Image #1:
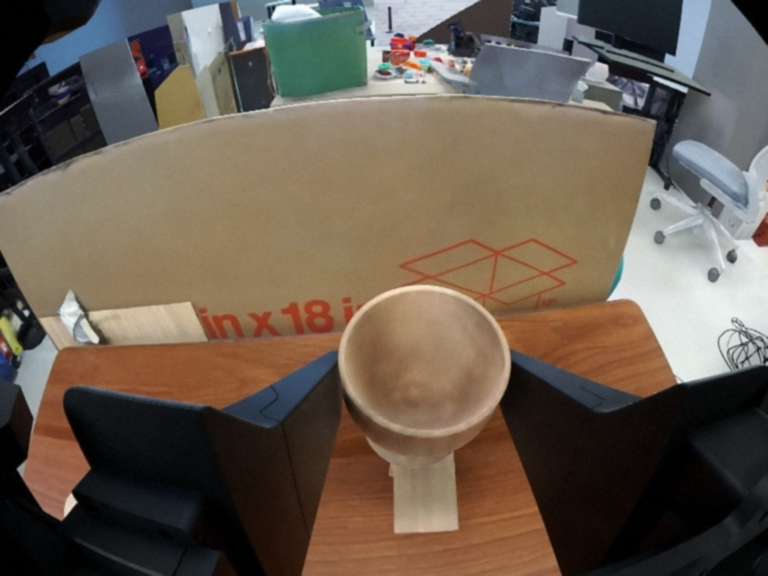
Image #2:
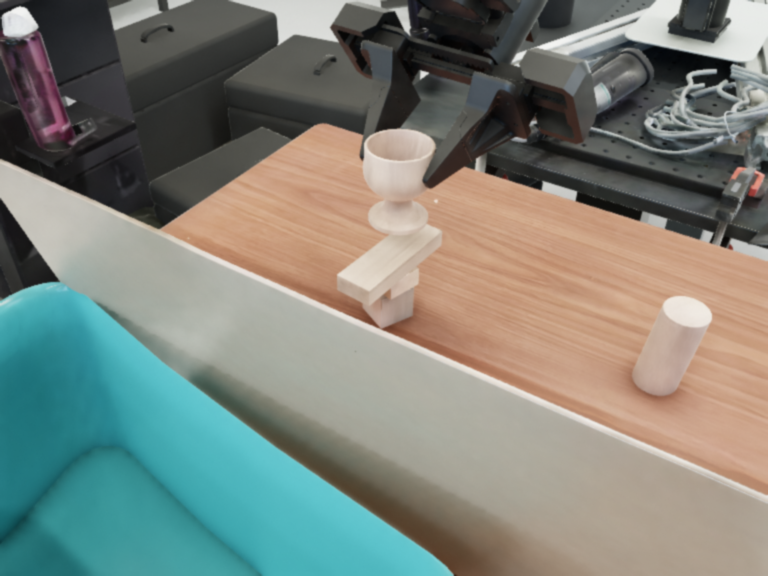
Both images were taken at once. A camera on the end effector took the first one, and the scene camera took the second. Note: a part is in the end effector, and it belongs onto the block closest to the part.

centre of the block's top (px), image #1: (423, 441)
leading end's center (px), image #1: (413, 418)
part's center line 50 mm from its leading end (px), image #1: (423, 364)
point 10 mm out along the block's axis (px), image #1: (424, 435)
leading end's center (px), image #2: (398, 219)
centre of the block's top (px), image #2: (391, 251)
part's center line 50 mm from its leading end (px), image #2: (399, 154)
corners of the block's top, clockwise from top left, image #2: (335, 274), (411, 216), (443, 230), (369, 291)
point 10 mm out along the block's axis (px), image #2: (391, 240)
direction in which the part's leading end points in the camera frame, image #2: [-0.01, 0.78, 0.62]
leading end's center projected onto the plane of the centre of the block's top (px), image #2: (397, 255)
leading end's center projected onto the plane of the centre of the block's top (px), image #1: (410, 439)
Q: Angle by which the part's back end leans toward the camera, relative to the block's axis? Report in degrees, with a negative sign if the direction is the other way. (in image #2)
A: -1
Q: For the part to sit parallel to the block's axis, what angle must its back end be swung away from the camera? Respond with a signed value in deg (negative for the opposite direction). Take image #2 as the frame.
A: -1
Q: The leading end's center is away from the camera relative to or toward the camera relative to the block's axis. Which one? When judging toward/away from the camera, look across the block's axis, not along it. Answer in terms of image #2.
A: toward
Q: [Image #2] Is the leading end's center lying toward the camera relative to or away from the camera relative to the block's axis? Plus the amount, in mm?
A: toward, 4.4 mm
